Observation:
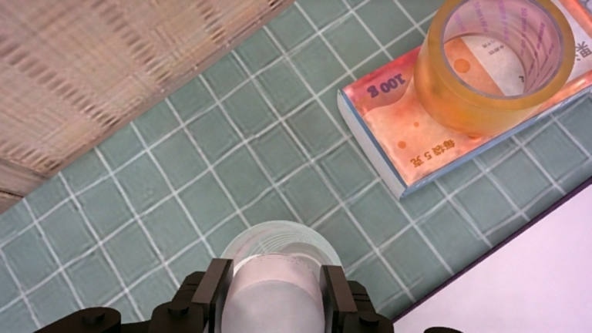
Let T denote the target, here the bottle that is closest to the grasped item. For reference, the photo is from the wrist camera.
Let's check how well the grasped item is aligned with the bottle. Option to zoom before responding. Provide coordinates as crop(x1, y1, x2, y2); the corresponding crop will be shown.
crop(140, 123, 350, 333)
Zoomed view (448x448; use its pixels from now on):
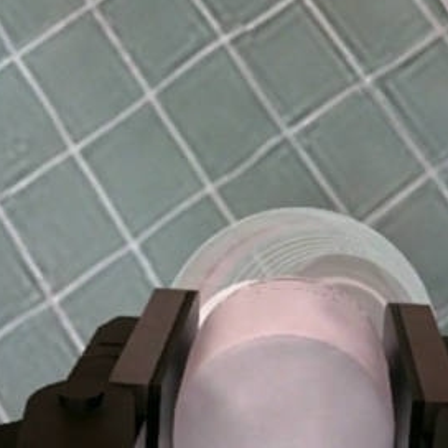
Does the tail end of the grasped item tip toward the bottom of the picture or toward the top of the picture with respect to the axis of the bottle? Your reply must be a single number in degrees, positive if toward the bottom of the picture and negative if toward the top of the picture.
24
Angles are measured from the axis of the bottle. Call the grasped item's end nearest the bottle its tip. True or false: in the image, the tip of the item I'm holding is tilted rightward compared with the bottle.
False
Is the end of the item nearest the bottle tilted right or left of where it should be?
left
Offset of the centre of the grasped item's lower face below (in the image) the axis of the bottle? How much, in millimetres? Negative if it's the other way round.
1.0
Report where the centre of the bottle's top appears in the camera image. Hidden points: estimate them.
x=259, y=359
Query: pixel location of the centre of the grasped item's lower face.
x=288, y=367
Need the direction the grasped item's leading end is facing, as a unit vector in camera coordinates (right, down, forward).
[-0.02, -0.18, 0.98]
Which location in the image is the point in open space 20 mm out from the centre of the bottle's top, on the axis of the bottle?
x=240, y=364
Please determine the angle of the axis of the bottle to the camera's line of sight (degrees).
8
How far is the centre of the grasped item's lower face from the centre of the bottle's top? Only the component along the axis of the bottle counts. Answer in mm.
Can't tell exactly from nearly end-on: probably 0 to 9 mm. A side view would help.
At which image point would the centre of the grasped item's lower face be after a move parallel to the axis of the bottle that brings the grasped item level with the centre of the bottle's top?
x=292, y=365
